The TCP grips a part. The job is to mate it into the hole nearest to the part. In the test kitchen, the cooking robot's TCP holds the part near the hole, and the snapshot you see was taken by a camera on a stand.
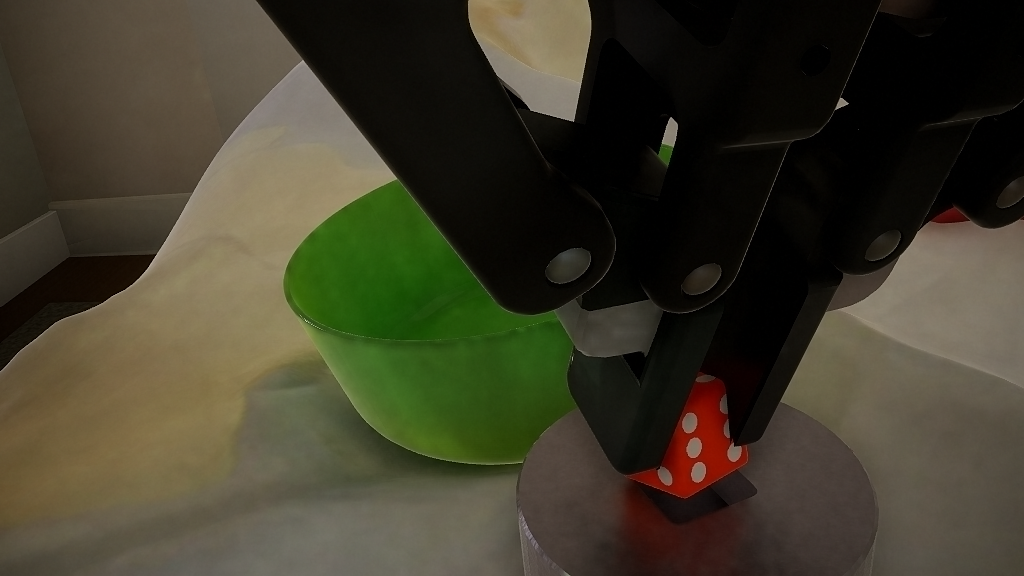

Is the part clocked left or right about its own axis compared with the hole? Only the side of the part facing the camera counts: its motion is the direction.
right
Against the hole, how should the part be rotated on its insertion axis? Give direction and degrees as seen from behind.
Clockwise 14°
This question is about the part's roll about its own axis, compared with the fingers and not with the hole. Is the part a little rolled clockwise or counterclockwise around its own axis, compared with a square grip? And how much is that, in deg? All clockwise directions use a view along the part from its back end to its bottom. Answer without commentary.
13° counterclockwise
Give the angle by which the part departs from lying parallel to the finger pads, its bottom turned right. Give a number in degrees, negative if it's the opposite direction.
+6
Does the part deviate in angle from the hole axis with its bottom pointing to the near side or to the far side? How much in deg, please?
13° to the near side
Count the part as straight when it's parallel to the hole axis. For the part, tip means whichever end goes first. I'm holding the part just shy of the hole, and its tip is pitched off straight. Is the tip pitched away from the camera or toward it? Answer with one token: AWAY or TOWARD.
TOWARD
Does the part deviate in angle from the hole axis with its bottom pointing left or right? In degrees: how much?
10° right
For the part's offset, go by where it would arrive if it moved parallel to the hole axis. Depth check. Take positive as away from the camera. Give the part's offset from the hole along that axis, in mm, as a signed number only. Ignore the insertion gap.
-1
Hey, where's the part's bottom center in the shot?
x=685, y=471
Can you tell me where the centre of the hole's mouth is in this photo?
x=689, y=479
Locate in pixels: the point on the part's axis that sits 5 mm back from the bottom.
x=680, y=443
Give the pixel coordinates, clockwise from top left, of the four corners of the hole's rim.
x=621, y=467, x=703, y=437, x=761, y=492, x=674, y=527
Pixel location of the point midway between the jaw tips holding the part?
x=660, y=413
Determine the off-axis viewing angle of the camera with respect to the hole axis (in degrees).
50
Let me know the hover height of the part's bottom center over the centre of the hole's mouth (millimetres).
2
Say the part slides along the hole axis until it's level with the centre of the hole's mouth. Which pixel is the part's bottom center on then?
x=685, y=482
